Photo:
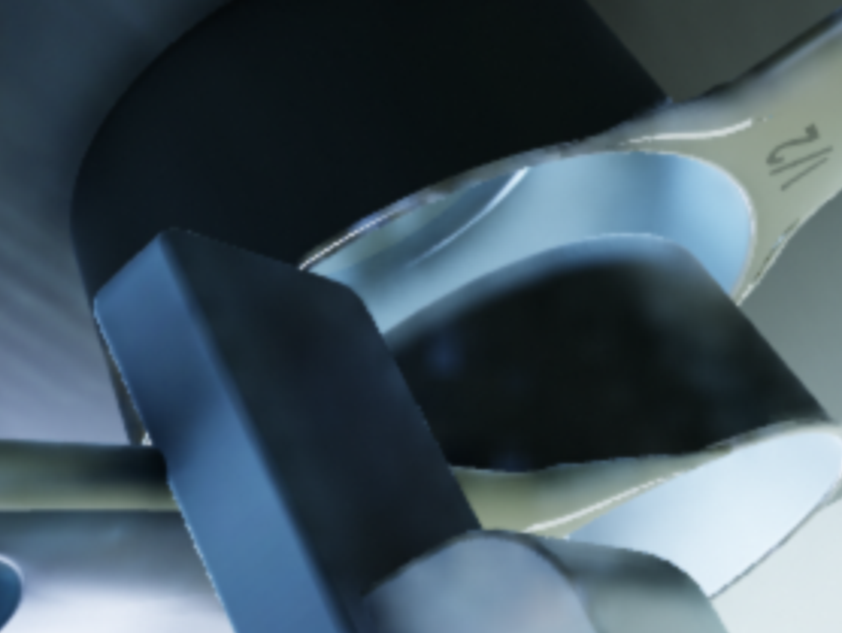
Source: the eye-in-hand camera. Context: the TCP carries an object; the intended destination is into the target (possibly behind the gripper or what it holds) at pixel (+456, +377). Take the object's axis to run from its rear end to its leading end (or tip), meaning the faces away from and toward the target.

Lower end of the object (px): x=465, y=395
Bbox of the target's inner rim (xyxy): [151, 156, 747, 553]
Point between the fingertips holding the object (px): x=79, y=434
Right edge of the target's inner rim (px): x=751, y=220
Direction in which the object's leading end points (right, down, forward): [-0.46, -0.80, 0.39]
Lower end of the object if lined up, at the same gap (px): x=475, y=413
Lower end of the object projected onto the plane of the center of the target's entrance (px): x=445, y=358

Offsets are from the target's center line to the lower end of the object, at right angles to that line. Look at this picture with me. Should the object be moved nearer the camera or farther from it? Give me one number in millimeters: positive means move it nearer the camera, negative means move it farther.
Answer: -5.4 mm

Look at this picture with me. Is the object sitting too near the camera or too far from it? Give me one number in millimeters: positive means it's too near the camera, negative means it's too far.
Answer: +5.4 mm

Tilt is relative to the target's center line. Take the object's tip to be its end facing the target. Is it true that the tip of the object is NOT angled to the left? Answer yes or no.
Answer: no

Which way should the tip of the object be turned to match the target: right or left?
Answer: Right

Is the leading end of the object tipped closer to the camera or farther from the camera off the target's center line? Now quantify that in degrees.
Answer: Closer, 3.7°
